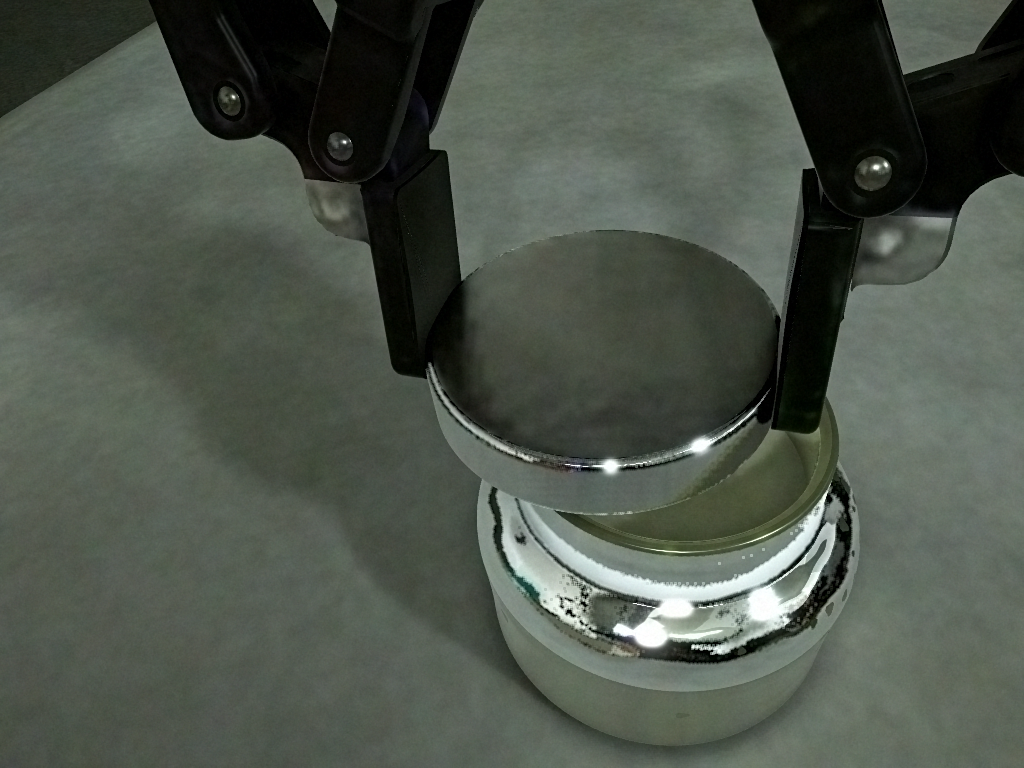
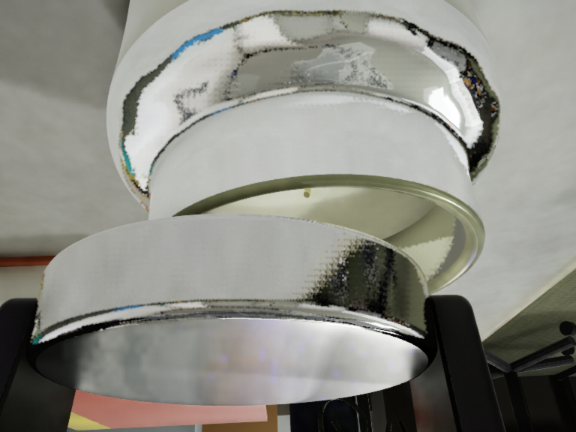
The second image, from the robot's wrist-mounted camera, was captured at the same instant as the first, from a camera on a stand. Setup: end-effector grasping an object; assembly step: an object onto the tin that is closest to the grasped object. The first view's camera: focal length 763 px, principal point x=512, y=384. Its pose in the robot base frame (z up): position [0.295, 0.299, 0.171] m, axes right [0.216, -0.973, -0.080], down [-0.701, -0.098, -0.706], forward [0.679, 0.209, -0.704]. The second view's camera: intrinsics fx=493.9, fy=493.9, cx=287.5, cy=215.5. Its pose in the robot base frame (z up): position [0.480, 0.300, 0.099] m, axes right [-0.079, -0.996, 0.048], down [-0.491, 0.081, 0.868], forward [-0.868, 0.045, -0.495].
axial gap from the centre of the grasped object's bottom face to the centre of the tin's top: 5.8 mm

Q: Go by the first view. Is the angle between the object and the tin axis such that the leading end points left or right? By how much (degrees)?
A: 1 degree right

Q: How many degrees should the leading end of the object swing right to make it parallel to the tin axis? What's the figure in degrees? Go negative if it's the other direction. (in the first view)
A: -1
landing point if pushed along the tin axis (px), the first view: x=601, y=398
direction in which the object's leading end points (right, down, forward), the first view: [0.10, 0.71, 0.70]
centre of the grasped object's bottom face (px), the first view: x=601, y=377

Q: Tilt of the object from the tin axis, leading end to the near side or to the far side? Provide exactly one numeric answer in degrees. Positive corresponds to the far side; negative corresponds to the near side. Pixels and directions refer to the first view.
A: 0
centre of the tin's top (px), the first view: x=669, y=414

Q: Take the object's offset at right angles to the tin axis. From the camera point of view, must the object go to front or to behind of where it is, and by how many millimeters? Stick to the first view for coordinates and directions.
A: To front, 3.4 mm

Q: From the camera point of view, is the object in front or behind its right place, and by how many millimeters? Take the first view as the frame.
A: Behind, 3.4 mm
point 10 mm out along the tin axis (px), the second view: x=318, y=325
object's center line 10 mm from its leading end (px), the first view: x=600, y=337
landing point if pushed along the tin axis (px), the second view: x=240, y=272

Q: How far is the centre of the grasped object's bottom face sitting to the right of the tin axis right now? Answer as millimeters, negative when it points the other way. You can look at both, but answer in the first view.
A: -13.1

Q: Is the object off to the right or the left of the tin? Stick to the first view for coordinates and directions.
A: It's off to the left.
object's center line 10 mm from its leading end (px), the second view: x=239, y=360
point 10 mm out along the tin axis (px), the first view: x=673, y=376
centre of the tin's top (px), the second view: x=314, y=272
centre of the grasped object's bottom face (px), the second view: x=240, y=303

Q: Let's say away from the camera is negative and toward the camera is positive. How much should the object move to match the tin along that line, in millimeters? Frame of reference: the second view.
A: -1.3 mm

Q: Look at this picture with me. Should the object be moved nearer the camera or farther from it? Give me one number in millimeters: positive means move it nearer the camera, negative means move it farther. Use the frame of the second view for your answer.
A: -1.3 mm

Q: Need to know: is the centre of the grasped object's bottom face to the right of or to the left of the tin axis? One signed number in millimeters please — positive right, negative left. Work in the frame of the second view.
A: -13.5

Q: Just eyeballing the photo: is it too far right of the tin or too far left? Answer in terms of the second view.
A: It's too far left.
